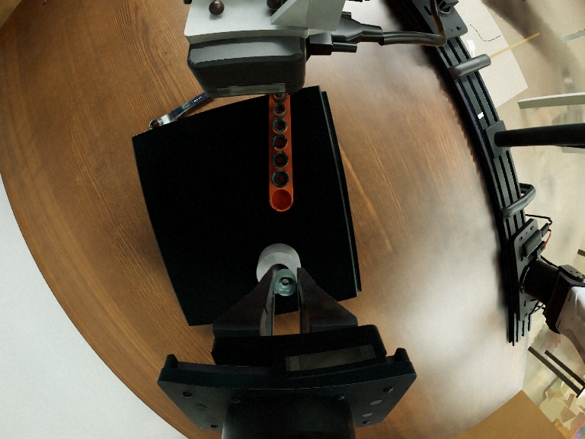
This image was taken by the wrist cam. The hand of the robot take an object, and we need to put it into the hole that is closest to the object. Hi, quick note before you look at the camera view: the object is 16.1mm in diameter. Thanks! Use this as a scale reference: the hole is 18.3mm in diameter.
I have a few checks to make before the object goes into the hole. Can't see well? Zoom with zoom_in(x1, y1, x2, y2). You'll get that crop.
zoom_in(230, 210, 330, 310)
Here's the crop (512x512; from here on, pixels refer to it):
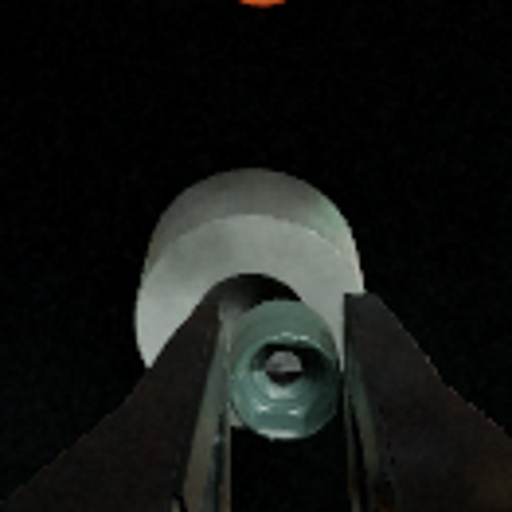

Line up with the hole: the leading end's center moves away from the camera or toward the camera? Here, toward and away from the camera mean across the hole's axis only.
Away

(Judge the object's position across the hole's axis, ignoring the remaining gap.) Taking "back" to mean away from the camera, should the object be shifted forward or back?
back

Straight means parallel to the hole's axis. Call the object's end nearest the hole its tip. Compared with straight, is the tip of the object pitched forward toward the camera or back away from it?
The tip is pitched back away from the camera.

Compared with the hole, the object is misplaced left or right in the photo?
Right

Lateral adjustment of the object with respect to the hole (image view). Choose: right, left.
Left

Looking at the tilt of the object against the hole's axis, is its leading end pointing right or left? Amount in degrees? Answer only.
Left, 1°
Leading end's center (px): [281, 350]
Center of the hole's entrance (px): [251, 326]
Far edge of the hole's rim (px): [251, 377]
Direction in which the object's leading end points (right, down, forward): [-0.06, -0.04, 1.00]
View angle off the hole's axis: 24°
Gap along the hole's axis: 14.4 mm
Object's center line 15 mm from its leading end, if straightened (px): [283, 396]
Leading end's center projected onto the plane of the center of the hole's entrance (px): [280, 312]
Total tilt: 9°
